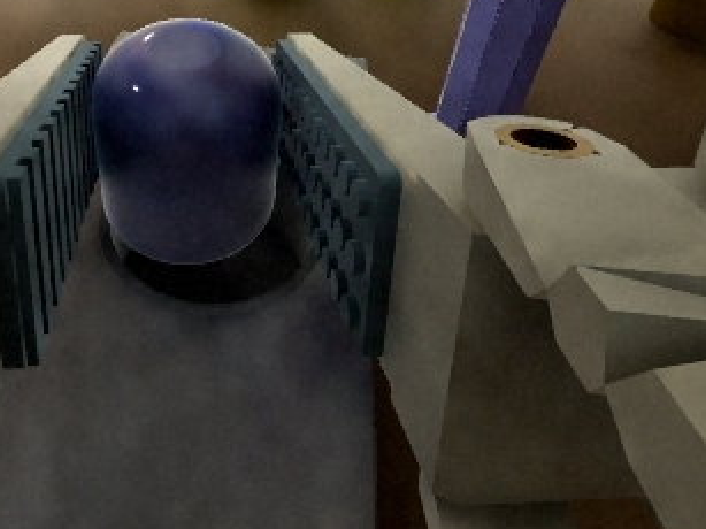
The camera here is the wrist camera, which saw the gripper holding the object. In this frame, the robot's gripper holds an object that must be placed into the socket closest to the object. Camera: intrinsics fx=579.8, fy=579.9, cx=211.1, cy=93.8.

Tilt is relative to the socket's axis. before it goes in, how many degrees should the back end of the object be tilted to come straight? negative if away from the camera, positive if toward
-4.0°

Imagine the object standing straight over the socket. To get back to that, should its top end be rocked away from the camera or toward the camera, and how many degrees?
Away from the camera, 4.0 degrees.

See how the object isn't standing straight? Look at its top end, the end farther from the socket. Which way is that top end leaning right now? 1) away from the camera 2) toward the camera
2

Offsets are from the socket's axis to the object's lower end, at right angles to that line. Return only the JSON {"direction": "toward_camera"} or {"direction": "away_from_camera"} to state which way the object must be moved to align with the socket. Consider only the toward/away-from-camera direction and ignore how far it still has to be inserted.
{"direction": "toward_camera"}

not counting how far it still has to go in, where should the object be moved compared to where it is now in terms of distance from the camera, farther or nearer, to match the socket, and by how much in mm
nearer, 3.3 mm

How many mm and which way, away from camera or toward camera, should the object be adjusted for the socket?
3.3 mm toward the camera.

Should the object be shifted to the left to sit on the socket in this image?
No
